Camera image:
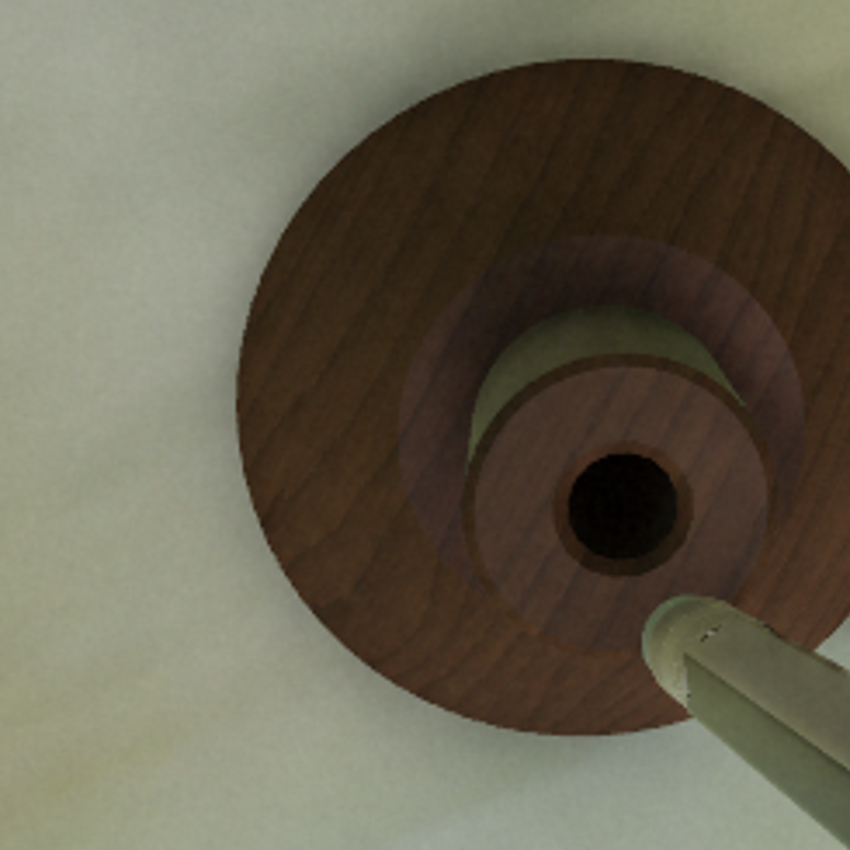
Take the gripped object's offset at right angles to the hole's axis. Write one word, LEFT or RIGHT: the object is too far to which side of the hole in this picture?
RIGHT
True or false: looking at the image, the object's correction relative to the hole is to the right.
False
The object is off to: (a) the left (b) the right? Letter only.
b
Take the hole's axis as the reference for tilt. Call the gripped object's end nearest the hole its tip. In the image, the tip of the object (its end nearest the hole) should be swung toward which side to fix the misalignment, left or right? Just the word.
right
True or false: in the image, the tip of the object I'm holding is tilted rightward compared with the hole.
False
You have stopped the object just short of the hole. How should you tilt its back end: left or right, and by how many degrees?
Left, 6°
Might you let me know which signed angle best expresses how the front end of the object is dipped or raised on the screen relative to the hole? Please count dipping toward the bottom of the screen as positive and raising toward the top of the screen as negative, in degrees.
+7°
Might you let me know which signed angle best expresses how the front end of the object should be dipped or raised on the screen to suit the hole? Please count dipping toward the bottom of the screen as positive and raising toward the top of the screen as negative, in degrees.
-7°
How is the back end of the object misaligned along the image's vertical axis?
Tilted up
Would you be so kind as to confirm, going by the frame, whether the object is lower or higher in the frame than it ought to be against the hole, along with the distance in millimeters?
Lower, 6 mm
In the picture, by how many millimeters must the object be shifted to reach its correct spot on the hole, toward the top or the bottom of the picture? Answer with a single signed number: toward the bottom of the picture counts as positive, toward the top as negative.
-6 mm
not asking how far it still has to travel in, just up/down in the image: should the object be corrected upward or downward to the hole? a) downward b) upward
b
